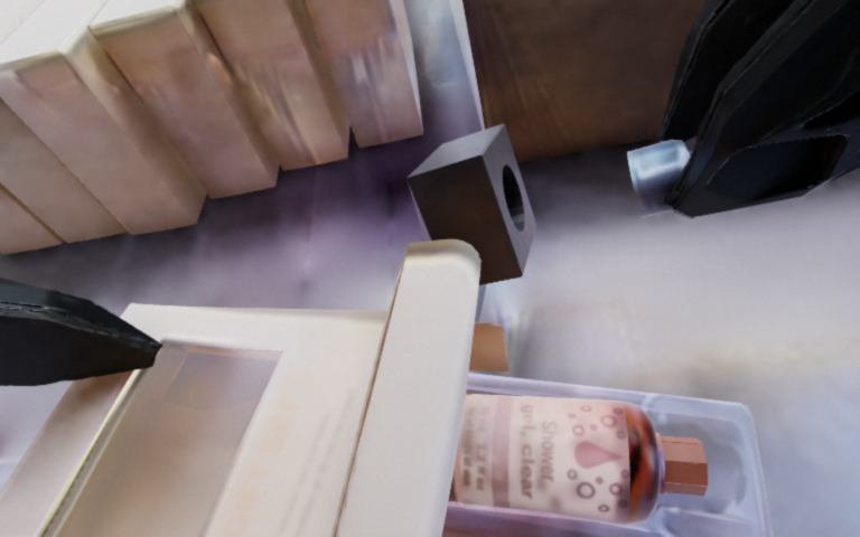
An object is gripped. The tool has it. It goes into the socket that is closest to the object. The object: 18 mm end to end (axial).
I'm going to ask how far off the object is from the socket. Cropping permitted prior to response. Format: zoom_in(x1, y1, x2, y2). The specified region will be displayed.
zoom_in(470, 110, 720, 360)
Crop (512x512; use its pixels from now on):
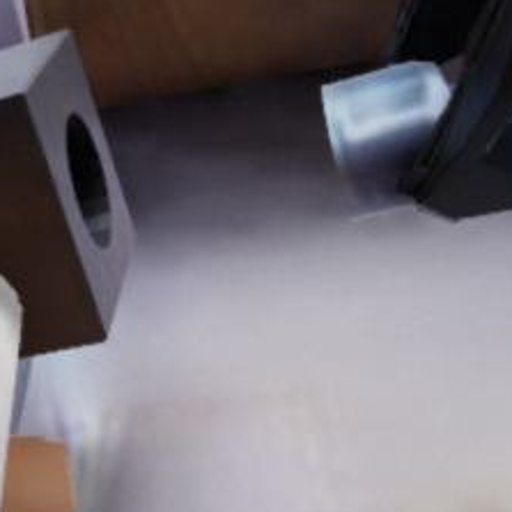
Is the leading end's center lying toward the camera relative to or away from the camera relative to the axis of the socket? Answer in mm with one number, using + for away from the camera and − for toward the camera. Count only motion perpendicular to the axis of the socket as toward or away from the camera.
+1
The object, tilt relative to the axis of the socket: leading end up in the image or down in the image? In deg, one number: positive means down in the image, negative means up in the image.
0
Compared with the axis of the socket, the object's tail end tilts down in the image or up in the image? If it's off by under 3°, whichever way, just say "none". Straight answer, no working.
none
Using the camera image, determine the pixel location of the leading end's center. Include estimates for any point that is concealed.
[335, 153]
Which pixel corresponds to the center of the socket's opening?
[89, 181]
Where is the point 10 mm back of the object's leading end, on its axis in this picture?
[423, 130]
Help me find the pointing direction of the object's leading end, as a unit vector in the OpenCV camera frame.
[-0.88, 0.20, 0.43]
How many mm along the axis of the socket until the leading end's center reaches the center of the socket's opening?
30 mm
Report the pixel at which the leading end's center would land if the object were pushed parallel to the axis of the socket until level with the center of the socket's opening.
[99, 213]
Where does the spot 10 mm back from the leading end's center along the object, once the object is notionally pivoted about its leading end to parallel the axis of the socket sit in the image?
[423, 131]
